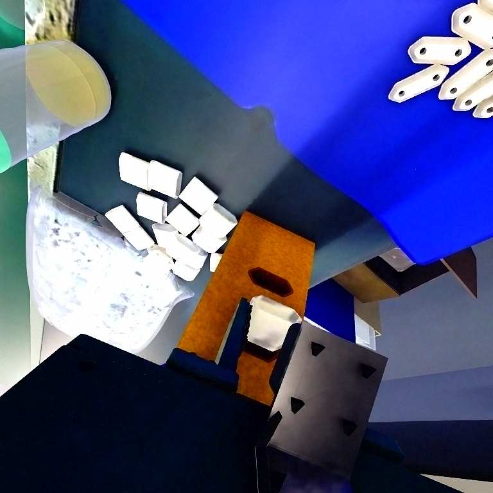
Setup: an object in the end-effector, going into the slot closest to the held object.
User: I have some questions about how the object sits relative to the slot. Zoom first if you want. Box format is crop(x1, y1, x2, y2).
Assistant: crop(200, 290, 300, 390)
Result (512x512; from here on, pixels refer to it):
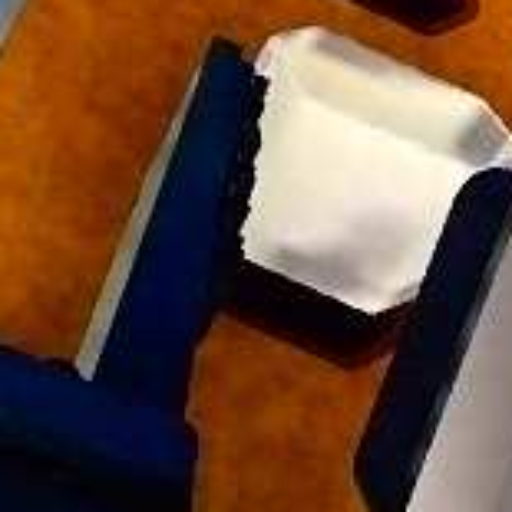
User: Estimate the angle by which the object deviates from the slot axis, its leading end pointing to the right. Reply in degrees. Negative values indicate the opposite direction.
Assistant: -4
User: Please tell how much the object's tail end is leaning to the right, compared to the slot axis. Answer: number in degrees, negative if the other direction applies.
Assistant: +4
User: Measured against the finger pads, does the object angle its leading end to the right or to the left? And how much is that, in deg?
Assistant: 0°
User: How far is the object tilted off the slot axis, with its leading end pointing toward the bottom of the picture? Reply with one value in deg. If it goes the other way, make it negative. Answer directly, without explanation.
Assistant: +15
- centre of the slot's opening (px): (275, 264)
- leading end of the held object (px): (298, 242)
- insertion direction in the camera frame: [-0.32, 0.61, 0.72]
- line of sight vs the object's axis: 43°
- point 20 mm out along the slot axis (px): (326, 212)
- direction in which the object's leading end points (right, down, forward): [-0.37, 0.77, 0.52]
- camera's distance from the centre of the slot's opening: 20.8 cm
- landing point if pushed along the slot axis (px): (275, 267)
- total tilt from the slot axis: 15°
